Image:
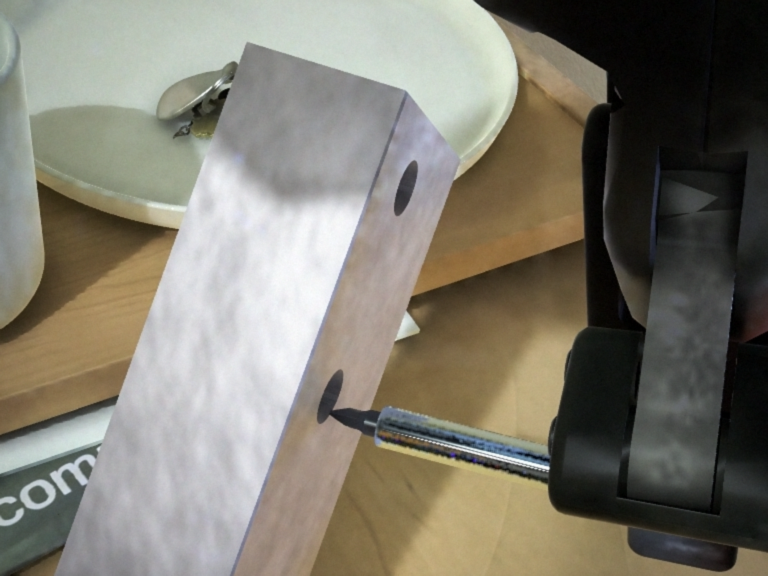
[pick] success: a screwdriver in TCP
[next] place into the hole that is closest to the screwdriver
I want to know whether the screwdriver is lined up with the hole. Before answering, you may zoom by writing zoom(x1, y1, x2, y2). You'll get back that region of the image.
zoom(260, 310, 480, 530)
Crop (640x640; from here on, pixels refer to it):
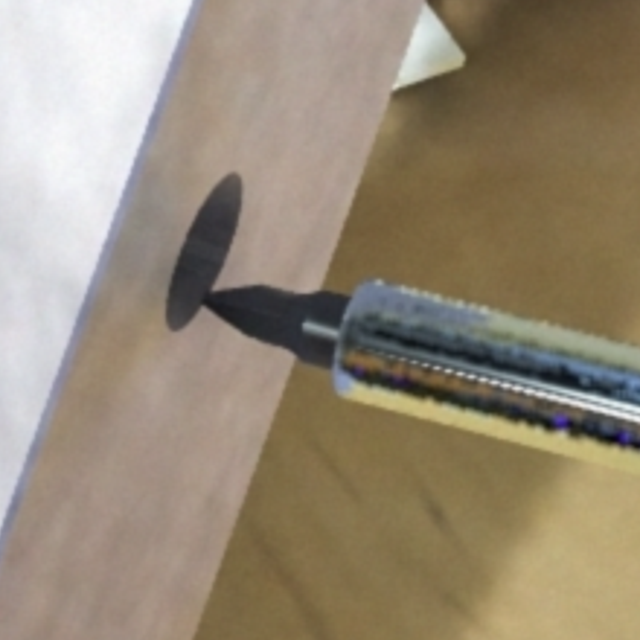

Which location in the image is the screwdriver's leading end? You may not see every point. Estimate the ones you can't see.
(203, 298)

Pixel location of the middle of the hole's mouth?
(205, 252)

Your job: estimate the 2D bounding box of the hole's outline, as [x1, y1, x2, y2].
[165, 172, 242, 332]

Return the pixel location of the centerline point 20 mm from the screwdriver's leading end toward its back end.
(440, 358)

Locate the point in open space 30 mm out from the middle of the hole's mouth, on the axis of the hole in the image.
(550, 391)

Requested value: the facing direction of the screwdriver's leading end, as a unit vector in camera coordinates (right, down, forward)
[-0.94, -0.20, 0.28]

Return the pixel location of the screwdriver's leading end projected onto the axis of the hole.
(220, 258)

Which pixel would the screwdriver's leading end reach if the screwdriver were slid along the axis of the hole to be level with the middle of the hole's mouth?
(187, 292)

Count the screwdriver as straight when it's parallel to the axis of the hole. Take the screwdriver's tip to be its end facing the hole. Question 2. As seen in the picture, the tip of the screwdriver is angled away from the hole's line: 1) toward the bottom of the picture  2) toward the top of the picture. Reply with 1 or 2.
1

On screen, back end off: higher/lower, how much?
Higher, 7.6°

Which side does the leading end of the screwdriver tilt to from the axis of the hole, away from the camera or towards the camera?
away

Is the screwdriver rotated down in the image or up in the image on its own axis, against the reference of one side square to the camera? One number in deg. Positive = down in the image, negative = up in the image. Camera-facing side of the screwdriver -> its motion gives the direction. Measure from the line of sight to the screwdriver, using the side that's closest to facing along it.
-1.7

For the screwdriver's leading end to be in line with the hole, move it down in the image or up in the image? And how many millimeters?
3.5 mm up

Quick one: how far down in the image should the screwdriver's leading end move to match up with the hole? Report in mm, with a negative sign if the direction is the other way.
-3.5
